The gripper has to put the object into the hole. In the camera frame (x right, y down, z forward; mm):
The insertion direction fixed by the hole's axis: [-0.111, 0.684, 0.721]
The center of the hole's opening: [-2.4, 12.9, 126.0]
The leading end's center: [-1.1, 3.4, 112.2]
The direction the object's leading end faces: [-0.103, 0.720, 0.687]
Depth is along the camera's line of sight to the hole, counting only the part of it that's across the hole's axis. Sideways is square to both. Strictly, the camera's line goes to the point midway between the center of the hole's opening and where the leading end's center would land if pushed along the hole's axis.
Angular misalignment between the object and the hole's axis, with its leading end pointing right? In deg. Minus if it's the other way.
1

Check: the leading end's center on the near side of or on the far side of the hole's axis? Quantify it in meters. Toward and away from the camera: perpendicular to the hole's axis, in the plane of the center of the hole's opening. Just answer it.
0.0026 m to the near side

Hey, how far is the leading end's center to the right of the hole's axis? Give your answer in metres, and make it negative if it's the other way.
-0.0002

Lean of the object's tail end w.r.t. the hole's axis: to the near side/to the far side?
Far side
